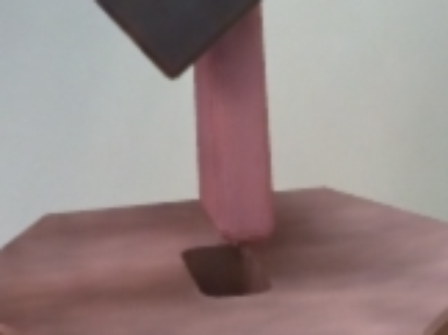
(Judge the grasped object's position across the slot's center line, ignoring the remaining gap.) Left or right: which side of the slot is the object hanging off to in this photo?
right

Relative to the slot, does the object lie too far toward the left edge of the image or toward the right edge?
It lies too far toward the right edge.

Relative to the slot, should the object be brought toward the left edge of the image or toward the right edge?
It should be brought toward the left edge.

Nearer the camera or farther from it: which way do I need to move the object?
Nearer the camera.

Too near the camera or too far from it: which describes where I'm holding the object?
Too far from it.

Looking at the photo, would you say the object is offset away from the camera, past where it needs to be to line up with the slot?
Yes
